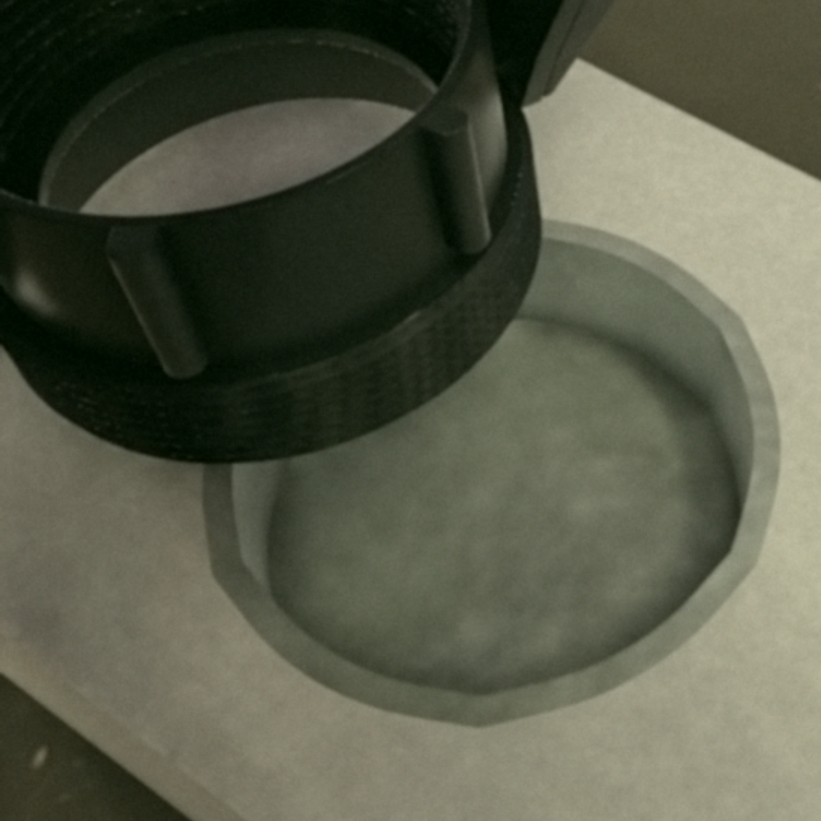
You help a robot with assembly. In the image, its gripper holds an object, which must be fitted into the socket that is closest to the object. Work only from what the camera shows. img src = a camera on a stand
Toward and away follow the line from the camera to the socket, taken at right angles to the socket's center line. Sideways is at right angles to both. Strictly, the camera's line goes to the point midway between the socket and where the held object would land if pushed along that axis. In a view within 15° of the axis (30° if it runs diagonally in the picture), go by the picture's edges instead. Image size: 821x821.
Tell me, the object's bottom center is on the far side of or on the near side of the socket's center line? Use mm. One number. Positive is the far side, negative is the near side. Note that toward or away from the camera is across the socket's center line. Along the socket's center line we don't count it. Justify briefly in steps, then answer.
Bottom at (289, 250), socket at (501, 434)
Gap along the axis ≈ 14.6 mm
Pushed straight in, it lands at (312, 325)
Its miss has a component of 149.7 px to the far side
Scale that way ≈ 7.13 px/mm
Offset = 149.7 / 7.13 = 21.0 mm
Final answer: 21.0

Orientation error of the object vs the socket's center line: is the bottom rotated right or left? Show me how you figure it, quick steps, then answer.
Bottom at (289, 250)
30 mm back along its center line: (217, 42)
If it were straight, that would be at (230, 53)
The difference has a component of 12.0 px left
At about 11.38 px/mm, that's 12.0 / 11.38 = 1.1 mm
Its rear end leans asin(1.1 / 30) = 2° that way, so its bottom points right
Final answer: right

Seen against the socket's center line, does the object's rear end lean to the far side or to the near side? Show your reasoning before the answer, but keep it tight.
Bottom at (289, 250)
30 mm back along its center line: (217, 42)
If it were straight, that would be at (230, 53)
The difference has a component of 13.6 px to the far side
At about 7.16 px/mm, that's 13.6 / 7.16 = 1.9 mm
Its rear end leans asin(1.9 / 30) = 4° that way, so its bottom points to the near side
Final answer: far side
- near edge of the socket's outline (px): (565, 681)
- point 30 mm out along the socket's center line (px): (482, 277)
